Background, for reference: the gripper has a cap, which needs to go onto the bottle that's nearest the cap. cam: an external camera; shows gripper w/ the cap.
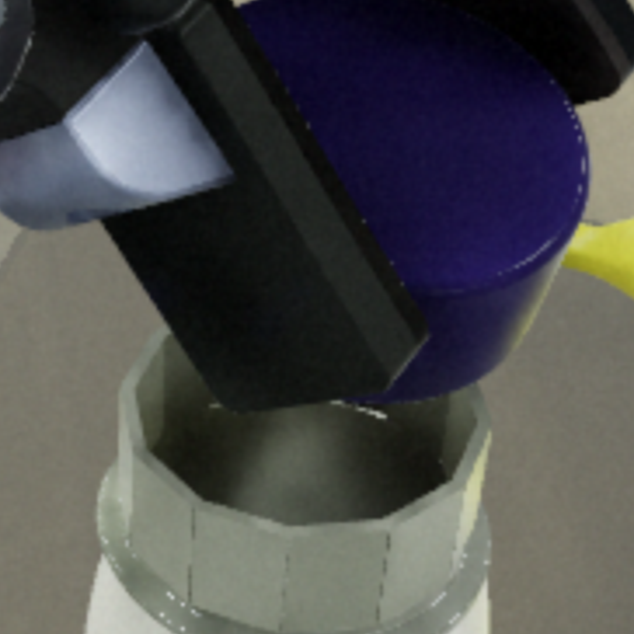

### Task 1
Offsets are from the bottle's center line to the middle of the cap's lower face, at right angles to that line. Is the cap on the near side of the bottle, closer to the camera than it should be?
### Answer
No
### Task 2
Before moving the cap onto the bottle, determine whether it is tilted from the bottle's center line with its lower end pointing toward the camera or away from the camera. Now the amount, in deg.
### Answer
Away, 10°
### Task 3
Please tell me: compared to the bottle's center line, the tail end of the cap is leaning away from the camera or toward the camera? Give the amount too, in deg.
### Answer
Toward, 10°
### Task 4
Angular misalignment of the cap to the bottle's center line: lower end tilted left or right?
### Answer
Left
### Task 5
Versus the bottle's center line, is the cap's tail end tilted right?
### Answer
Yes
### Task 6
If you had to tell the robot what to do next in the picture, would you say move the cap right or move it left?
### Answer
I'd say move it left.
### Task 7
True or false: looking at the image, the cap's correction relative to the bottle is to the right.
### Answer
False
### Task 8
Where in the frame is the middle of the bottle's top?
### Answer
x=304, y=404
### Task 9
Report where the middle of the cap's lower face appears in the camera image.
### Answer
x=333, y=243
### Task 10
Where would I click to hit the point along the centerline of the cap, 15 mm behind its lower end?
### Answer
x=374, y=144
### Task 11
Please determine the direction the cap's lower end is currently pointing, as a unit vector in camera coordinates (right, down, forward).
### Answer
[-0.07, 0.57, 0.82]
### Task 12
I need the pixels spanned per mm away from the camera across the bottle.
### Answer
6.8
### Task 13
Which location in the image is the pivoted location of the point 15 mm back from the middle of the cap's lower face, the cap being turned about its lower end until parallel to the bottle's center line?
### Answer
x=345, y=123
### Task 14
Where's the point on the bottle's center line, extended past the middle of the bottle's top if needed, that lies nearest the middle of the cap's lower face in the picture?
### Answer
x=309, y=339
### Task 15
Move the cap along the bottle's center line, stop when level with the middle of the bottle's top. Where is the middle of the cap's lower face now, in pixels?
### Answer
x=327, y=307
